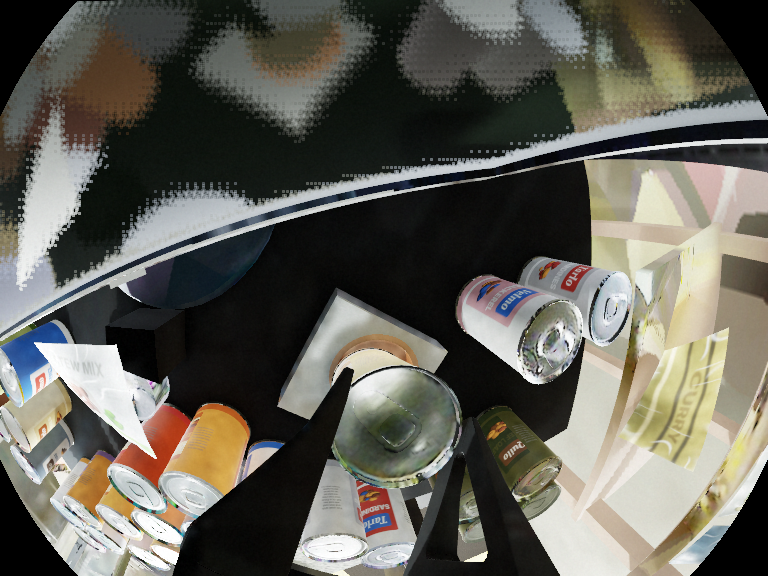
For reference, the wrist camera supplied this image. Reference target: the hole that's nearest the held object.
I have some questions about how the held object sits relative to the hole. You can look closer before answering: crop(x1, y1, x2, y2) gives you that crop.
crop(240, 266, 550, 576)
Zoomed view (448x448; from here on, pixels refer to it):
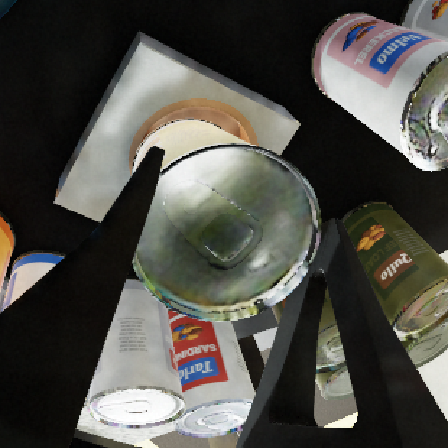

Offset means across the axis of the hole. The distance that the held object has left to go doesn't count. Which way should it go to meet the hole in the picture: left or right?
Right

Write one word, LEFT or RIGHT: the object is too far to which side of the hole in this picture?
LEFT

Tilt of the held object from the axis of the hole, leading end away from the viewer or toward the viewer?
away

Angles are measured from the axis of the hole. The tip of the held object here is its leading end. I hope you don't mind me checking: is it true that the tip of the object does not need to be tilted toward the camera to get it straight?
No

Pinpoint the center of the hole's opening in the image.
x=195, y=159

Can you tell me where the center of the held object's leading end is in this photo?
x=189, y=174

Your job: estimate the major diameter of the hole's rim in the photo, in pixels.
115

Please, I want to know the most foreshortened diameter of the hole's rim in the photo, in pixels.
98

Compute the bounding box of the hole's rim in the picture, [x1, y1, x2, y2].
[136, 106, 250, 206]

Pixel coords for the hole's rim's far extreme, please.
x=209, y=203

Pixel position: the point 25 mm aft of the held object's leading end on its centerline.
x=196, y=186

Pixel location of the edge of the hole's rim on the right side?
x=249, y=142

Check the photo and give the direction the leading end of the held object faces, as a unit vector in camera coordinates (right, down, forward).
[-0.17, 0.13, 0.98]

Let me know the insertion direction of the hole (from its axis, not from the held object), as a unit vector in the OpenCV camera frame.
[-0.19, -0.20, 0.96]

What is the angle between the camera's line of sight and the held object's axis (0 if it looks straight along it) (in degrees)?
14

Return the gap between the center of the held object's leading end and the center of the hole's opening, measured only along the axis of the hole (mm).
10

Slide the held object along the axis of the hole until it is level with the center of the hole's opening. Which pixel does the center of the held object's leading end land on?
x=185, y=163
